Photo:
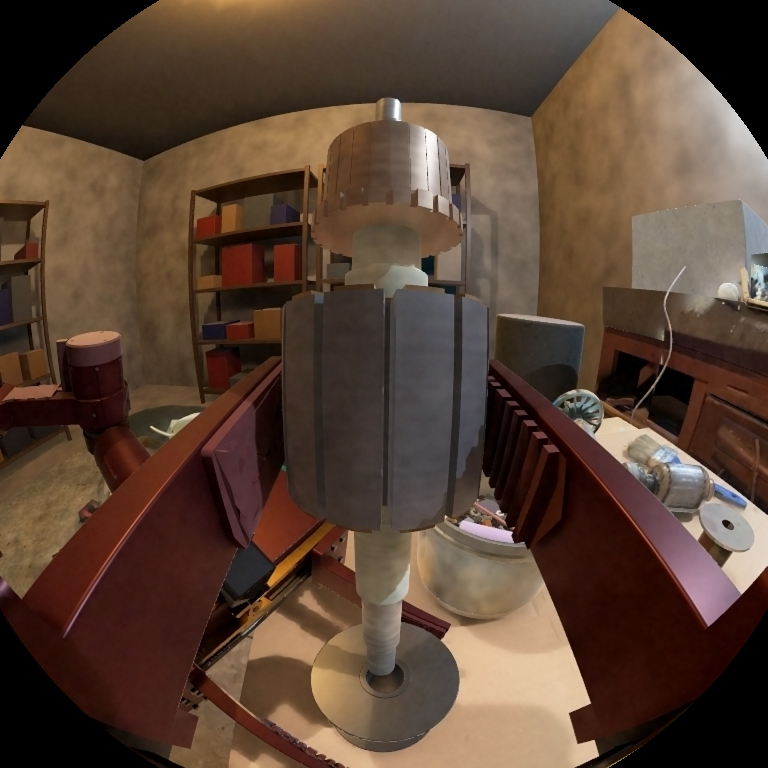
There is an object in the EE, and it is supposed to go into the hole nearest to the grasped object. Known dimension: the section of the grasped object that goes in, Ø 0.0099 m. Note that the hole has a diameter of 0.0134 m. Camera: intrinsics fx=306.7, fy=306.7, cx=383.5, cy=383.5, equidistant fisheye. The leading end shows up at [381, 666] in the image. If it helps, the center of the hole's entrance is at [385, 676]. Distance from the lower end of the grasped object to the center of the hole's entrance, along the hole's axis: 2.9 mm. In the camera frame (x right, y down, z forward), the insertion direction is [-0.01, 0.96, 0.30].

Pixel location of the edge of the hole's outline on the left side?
[366, 675]
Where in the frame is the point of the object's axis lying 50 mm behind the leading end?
[382, 575]
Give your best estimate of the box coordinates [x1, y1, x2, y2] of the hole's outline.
[366, 661, 404, 692]
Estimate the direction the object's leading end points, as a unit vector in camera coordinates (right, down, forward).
[-0.01, 1.00, 0.08]
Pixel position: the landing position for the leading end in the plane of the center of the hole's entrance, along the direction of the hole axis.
[380, 668]
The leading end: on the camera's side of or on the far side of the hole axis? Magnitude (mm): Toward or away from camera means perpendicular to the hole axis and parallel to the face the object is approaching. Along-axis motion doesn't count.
Far side, 3.5 mm
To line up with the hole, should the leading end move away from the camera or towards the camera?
Towards
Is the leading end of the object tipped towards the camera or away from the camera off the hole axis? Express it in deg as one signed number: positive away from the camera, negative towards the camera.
-12
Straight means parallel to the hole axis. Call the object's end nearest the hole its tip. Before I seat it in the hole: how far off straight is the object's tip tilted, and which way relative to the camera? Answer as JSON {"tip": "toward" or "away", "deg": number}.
{"tip": "toward", "deg": 12}
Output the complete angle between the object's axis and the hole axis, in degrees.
12°
